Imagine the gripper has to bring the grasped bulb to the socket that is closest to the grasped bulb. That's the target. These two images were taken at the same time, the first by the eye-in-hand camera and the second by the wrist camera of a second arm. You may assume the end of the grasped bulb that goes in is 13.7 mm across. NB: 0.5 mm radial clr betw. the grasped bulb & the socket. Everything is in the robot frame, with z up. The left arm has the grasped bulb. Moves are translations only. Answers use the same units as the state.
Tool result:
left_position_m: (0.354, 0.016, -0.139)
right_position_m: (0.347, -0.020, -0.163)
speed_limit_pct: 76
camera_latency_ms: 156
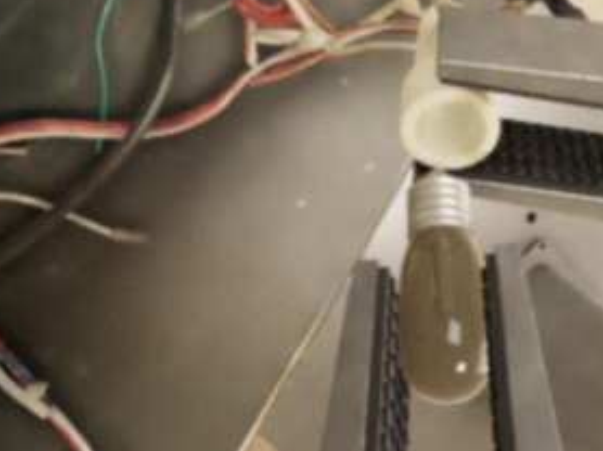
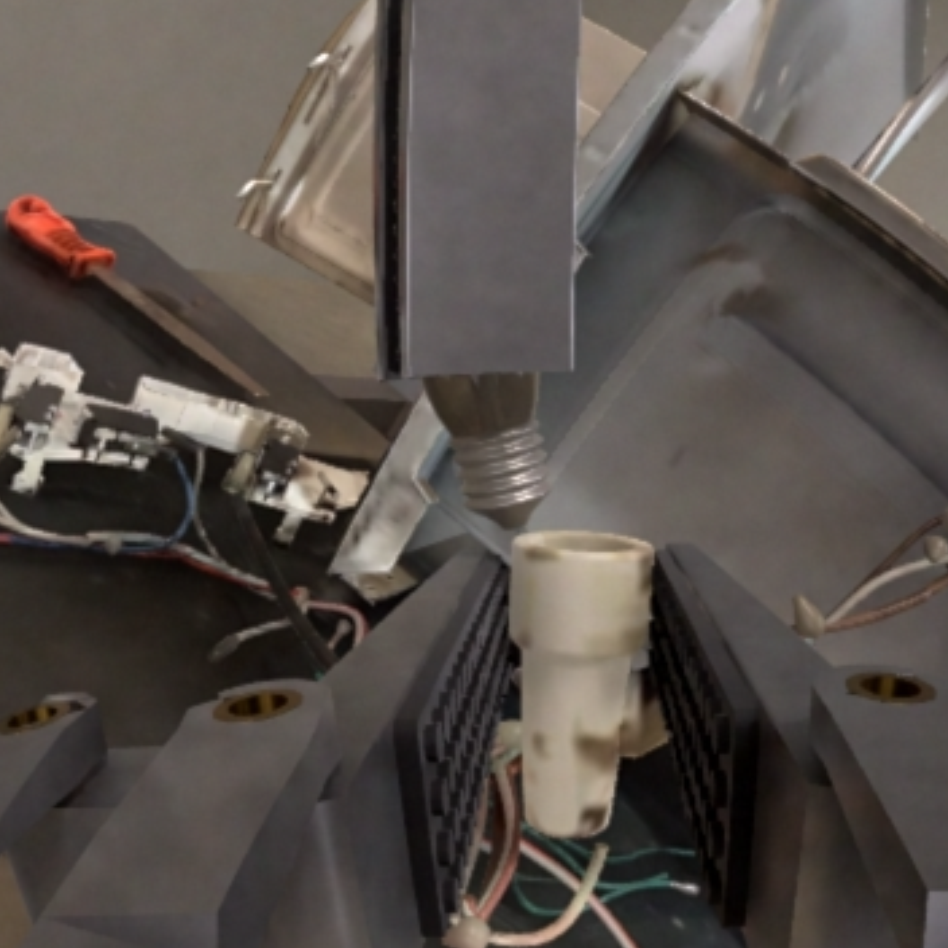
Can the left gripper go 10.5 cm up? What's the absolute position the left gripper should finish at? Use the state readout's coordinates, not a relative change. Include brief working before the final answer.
Now at (0.354, 0.016, -0.139)
Move by (0.000, 0.000, 0.105)
x: 0.354 + 0.000 = 0.354
y: 0.016 + 0.000 = 0.016
z: -0.139 + 0.105 = -0.034
=> (0.354, 0.016, -0.034)
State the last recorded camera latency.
156 ms
